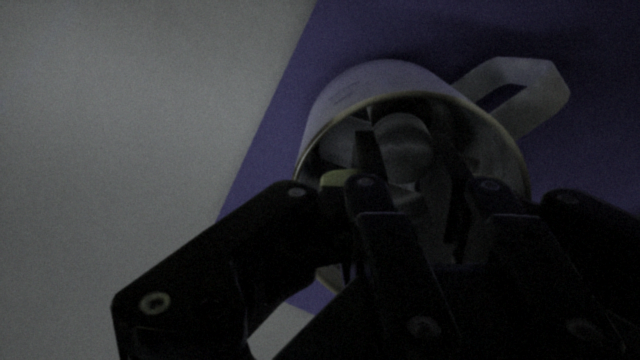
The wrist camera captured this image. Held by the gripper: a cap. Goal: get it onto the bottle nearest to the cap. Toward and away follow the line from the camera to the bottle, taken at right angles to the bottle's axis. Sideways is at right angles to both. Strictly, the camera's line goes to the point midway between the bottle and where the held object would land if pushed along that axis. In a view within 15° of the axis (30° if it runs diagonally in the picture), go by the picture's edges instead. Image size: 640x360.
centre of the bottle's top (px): [405, 122]
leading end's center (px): [398, 140]
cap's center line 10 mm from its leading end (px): [402, 152]
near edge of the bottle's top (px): [395, 103]
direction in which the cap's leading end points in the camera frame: [-0.01, -0.47, 0.88]
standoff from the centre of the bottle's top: 8.3 mm
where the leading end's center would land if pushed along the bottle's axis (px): [395, 135]
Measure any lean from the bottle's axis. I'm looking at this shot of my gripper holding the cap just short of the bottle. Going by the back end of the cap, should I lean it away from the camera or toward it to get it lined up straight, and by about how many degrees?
Toward the camera, 8.8°
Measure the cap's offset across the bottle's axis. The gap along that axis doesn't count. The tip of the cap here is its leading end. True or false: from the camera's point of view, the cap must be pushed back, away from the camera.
False
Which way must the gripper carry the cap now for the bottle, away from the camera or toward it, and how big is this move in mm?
Toward the camera, 2.7 mm.
